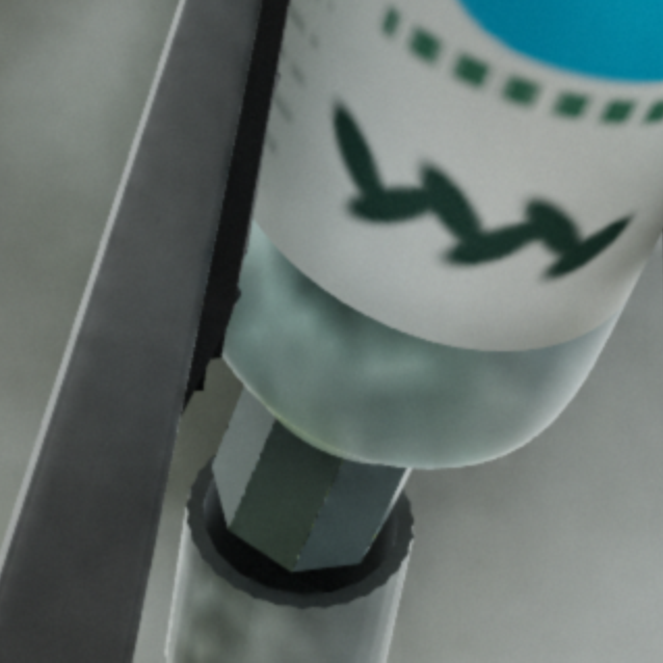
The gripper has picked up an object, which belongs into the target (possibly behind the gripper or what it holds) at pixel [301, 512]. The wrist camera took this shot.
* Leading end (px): [301, 490]
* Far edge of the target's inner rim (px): [314, 441]
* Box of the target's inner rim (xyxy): [205, 440, 397, 594]
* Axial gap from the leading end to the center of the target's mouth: 5.0 mm
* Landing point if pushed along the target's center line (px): [295, 525]
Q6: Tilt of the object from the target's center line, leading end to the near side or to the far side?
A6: Far side
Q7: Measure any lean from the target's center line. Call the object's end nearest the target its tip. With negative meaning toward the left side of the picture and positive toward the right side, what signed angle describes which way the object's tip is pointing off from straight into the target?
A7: -9.3°
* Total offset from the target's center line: 1.9 mm
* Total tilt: 10.7°
